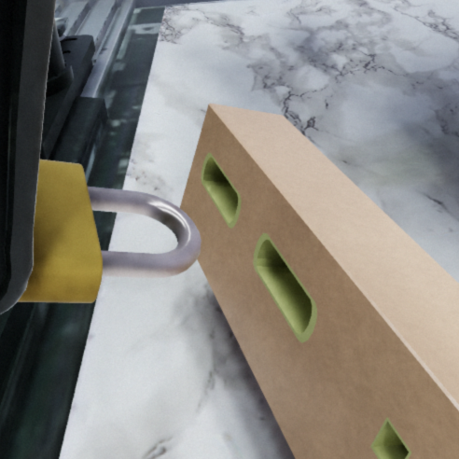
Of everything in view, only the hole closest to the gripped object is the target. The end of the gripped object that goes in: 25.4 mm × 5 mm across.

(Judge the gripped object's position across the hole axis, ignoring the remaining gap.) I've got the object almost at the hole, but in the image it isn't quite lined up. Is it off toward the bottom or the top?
top
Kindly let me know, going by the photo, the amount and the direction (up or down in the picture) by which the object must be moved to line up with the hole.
Down, 9.8 mm
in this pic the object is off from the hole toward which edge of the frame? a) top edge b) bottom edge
a
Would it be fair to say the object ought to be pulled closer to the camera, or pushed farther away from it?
pushed
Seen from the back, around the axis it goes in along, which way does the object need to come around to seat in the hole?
Counterclockwise
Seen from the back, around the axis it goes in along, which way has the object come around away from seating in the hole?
Clockwise
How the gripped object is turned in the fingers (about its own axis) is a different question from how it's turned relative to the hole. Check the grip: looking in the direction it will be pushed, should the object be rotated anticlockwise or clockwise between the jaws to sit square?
It should be rotated anticlockwise between the jaws.
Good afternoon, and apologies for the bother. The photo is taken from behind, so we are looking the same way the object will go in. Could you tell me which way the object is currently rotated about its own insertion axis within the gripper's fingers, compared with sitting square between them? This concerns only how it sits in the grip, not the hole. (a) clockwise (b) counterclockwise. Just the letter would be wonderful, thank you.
a
